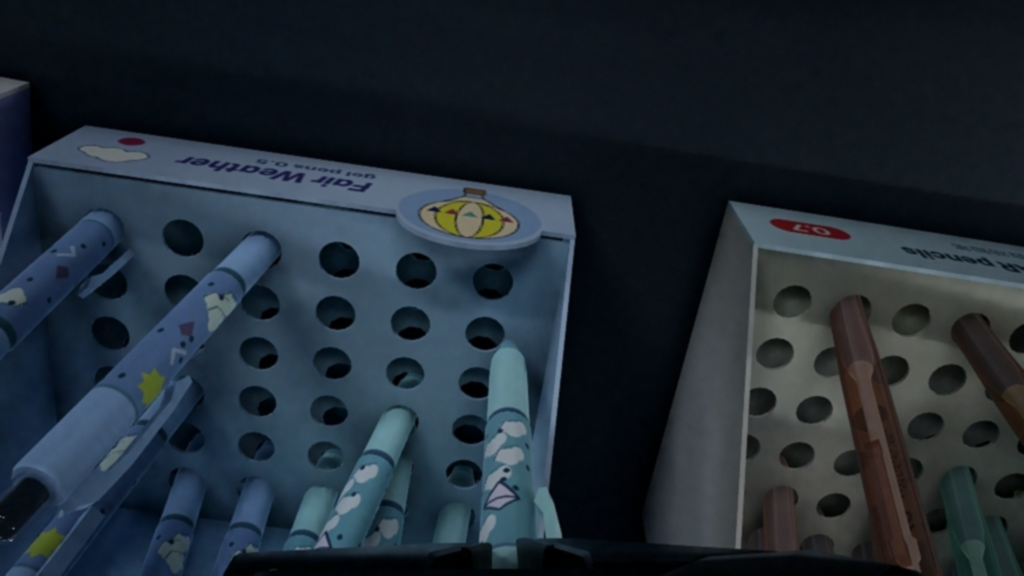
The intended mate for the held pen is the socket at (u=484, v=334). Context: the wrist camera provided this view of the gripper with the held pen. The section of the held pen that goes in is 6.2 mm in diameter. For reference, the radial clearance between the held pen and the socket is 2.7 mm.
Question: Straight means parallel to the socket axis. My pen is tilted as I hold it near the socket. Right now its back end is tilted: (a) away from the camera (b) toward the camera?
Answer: b

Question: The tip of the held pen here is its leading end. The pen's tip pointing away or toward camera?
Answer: away

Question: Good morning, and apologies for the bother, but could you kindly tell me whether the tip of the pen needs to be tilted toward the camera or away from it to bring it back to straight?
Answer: Toward

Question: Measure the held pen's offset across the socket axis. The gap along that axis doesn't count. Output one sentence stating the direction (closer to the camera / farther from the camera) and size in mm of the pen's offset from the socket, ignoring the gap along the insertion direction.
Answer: The pen is 1.6 mm farther from the camera.

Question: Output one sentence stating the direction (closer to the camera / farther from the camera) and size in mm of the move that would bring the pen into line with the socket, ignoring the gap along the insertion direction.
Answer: Move it 1.6 mm closer to the camera.

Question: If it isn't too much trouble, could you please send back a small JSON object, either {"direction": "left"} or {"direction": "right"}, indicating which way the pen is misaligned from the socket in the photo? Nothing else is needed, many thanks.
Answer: {"direction": "right"}
